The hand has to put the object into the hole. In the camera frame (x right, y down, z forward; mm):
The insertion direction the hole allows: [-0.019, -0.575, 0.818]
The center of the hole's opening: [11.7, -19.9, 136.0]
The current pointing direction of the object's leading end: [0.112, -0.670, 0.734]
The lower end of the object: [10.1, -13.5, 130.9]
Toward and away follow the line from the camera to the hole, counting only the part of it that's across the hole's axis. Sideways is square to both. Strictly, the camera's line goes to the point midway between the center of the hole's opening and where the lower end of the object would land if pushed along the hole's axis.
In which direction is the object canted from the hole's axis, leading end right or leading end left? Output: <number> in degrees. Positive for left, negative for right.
-9
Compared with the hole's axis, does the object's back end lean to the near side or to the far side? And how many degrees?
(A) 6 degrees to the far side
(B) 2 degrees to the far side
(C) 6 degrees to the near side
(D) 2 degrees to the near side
A
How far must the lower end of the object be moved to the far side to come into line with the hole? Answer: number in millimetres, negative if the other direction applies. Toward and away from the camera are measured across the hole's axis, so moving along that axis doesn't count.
-1.9
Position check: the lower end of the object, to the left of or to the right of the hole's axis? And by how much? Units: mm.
2.2 mm left
